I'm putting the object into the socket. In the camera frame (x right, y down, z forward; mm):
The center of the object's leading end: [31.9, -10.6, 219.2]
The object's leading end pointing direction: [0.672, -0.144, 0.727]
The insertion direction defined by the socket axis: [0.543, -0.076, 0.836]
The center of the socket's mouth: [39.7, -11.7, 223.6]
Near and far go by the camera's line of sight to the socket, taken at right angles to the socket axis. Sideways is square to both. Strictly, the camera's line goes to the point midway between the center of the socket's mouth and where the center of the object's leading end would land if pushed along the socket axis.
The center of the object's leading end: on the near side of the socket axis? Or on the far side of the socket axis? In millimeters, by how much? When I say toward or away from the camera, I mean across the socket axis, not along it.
4 mm to the far side

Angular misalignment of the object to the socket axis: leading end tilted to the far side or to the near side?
near side

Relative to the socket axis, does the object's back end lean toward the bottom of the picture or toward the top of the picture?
down
